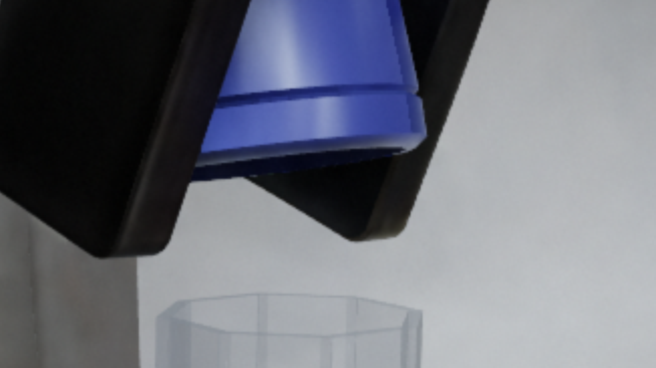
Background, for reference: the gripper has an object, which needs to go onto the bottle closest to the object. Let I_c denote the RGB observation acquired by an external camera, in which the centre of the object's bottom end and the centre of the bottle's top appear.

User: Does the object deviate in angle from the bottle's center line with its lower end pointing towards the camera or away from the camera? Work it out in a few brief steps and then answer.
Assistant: If it were straight, the object would be seen about 86° from end-on
It's seen about 93° from end-on
Its back end leans 93 - 86 = 7° away from the camera, so its lower end points towards the camera
Answer: Towards
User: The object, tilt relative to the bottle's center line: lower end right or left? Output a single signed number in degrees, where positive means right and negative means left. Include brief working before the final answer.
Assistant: Lower end at [261, 167]
10 mm back along its center line: [249, 62]
If it were straight, that would be at [264, 60]
The difference has a component of 15.3 px left
At about 10.66 px/mm, that's 15.3 / 10.66 = 1.4 mm
Its back end leans asin(1.4 / 10) = 8° that way, so its lower end points right
Answer: 8
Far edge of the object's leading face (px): [266, 175]
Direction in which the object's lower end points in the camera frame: [0.12, 0.99, -0.03]
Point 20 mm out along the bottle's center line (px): [298, 104]
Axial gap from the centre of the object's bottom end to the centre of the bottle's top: 14.0 mm
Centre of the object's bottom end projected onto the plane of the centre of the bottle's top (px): [258, 314]
